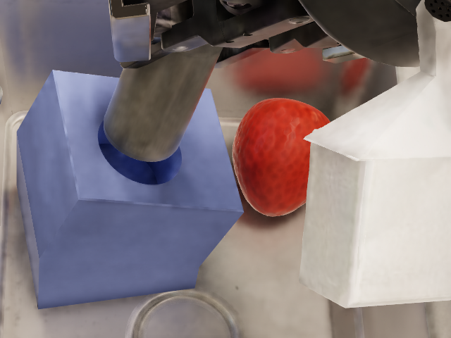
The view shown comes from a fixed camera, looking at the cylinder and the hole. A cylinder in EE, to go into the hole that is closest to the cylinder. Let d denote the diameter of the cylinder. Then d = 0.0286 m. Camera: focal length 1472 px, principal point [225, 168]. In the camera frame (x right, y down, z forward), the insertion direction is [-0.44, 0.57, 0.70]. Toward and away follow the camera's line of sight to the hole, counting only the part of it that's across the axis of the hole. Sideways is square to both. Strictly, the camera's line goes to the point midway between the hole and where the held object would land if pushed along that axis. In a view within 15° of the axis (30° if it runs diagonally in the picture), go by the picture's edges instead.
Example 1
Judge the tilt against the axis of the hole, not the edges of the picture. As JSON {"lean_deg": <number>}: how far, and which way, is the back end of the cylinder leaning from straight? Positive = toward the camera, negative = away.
{"lean_deg": -5.8}
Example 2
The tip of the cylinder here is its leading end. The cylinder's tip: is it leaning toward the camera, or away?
toward
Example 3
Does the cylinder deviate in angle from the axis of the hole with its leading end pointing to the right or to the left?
right
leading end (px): [139, 135]
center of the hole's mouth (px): [140, 147]
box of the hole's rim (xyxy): [97, 110, 181, 184]
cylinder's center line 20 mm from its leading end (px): [157, 94]
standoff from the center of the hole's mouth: 5.2 mm
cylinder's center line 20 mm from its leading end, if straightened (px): [162, 102]
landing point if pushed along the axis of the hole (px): [134, 144]
